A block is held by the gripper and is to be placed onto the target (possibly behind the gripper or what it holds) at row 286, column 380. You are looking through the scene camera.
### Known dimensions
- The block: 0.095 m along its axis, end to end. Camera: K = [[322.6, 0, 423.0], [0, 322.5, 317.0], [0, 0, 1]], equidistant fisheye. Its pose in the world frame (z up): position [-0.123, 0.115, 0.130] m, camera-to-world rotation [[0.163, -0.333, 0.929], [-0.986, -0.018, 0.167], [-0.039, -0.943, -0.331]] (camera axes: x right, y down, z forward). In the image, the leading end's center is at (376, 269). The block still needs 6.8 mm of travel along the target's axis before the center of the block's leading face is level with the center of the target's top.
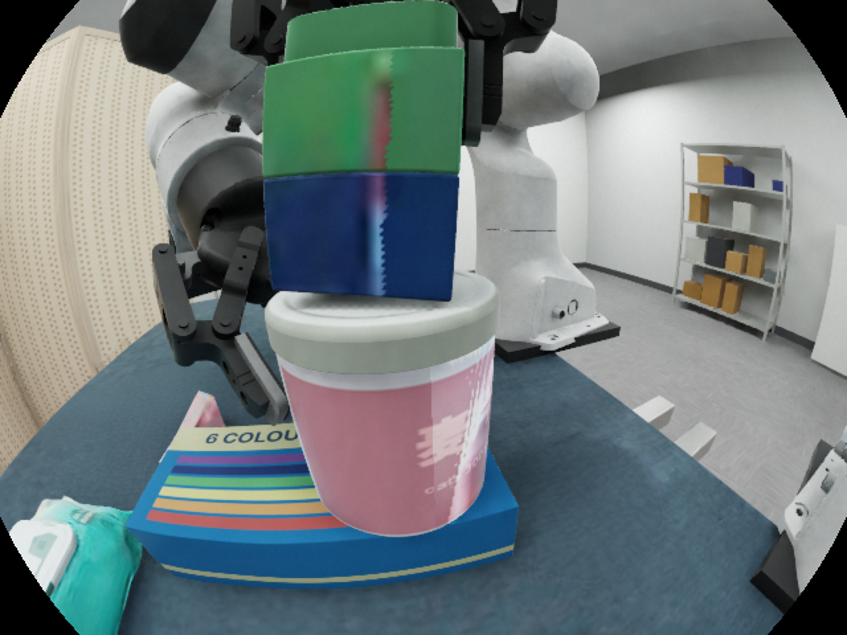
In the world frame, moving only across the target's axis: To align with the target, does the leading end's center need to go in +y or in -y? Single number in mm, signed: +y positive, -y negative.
-1.3

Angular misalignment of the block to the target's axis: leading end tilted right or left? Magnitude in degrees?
left, 3.4°

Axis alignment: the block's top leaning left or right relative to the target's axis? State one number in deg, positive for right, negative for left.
3.4

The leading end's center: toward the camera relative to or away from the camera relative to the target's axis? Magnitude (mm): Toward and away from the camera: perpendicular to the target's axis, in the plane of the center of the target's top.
Can't tell exactly from this view: somewhere between 7.0 mm toward and 3.0 mm away. I'd look again from closer, or from another side.

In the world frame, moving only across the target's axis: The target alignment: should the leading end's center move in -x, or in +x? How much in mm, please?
-x, 0.5 mm

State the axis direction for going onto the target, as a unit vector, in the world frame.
[0.00, 0.00, -1.00]

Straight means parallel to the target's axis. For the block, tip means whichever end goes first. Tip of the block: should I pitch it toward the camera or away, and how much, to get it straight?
Toward, 6.1°

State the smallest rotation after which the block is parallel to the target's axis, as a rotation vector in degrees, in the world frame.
[-5, 5, 0]

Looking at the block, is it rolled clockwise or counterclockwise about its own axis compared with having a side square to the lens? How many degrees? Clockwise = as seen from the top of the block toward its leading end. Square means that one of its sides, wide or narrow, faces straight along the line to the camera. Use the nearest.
clockwise, 13.7°

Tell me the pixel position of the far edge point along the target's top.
(378, 266)

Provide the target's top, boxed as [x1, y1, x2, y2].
[265, 265, 496, 328]

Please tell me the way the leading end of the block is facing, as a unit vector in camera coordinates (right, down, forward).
[-0.04, 0.91, 0.42]

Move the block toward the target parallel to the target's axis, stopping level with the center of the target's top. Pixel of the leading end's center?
(377, 286)

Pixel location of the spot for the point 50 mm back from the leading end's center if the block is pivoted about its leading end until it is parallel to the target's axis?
(369, 145)
